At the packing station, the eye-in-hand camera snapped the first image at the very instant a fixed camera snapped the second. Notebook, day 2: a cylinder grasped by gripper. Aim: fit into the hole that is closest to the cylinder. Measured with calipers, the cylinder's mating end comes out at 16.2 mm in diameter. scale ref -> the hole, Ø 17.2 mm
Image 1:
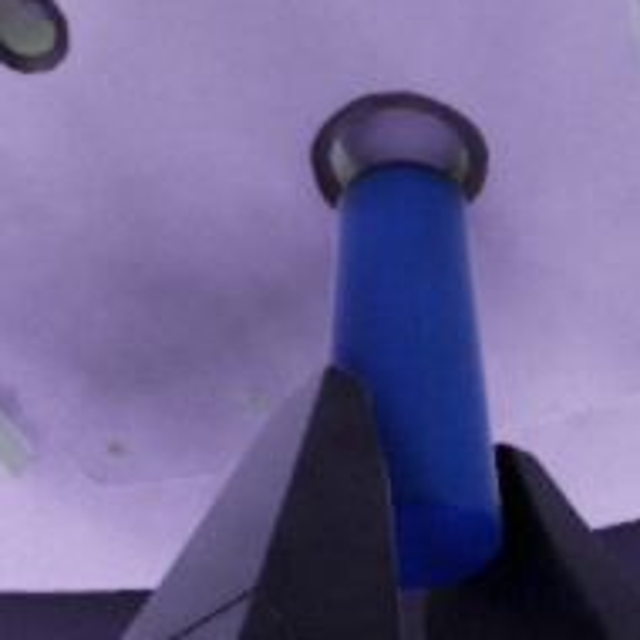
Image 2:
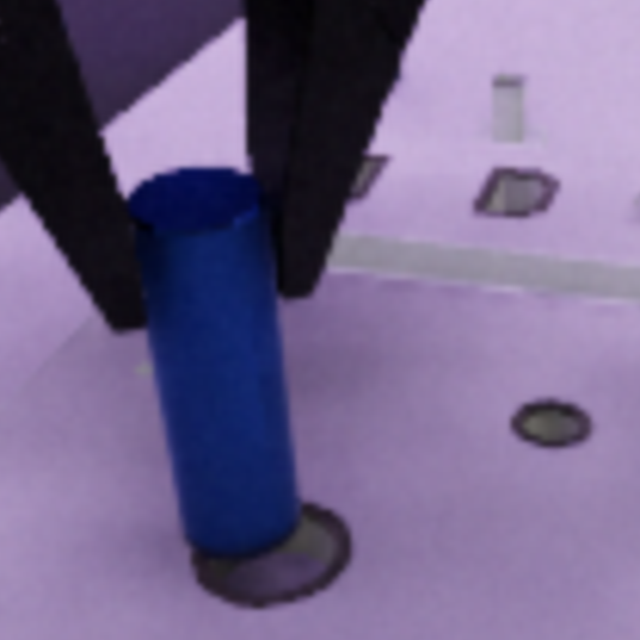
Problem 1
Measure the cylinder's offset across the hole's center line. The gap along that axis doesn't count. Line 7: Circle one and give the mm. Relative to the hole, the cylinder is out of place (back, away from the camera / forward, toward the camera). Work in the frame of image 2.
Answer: Back, away from the camera, 3 mm
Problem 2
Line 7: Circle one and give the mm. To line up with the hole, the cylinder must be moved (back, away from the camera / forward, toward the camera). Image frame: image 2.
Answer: Forward, toward the camera, 3 mm
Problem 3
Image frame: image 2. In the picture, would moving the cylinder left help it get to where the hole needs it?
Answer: No
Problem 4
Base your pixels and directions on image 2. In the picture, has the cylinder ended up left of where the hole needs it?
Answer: Yes
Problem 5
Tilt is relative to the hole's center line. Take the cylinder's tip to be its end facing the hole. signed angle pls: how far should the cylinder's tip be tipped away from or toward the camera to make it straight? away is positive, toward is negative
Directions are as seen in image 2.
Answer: -2.6°
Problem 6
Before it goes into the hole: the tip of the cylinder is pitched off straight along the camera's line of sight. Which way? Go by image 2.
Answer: Away from the lens
